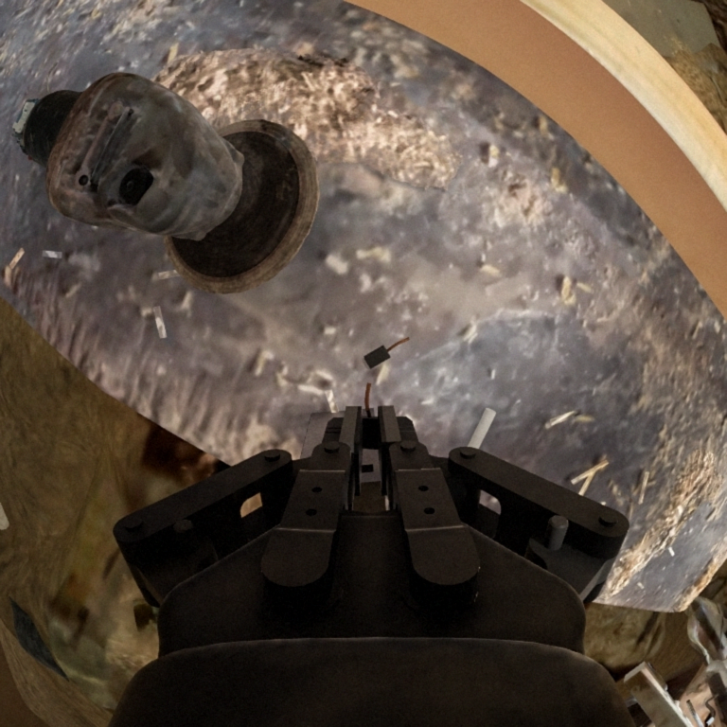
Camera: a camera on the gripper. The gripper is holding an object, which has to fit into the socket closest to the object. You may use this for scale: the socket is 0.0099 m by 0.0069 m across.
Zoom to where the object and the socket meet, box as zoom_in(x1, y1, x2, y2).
zoom_in(320, 390, 430, 500)
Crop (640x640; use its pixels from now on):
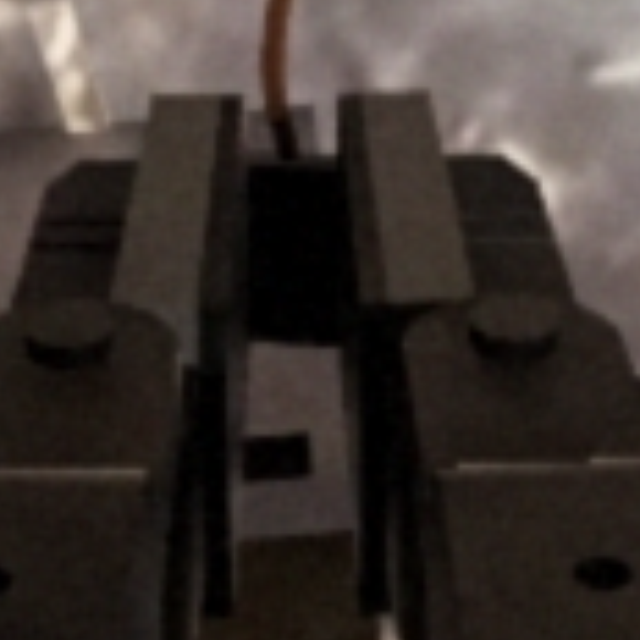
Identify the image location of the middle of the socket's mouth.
(248, 459)
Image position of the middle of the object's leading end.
(292, 336)
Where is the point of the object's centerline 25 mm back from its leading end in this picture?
(288, 13)
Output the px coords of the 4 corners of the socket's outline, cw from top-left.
(185, 442), (309, 431), (313, 477), (185, 488)
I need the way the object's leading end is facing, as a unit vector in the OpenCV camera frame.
[0.02, 1.00, 0.09]
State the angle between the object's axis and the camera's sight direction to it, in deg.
72°
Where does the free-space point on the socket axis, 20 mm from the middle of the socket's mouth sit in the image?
(225, 232)
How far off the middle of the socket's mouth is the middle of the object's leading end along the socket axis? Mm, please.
10.8 mm
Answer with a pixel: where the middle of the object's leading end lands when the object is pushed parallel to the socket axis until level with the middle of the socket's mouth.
(303, 455)
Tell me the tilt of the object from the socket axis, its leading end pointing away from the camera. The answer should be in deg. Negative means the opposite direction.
-10
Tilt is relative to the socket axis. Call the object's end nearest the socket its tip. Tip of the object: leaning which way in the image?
Left
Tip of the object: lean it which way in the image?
Right
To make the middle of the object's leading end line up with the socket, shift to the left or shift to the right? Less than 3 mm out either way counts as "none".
Left
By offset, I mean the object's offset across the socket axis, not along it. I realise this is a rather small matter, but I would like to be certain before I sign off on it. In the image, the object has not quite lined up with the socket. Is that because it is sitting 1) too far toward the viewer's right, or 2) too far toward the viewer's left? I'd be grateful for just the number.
1
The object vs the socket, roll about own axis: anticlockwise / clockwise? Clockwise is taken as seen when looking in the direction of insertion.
Clockwise
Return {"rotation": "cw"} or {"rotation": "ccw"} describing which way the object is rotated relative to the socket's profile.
{"rotation": "cw"}
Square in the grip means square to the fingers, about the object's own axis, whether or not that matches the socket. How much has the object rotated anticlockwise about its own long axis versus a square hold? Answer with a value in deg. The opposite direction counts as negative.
-12
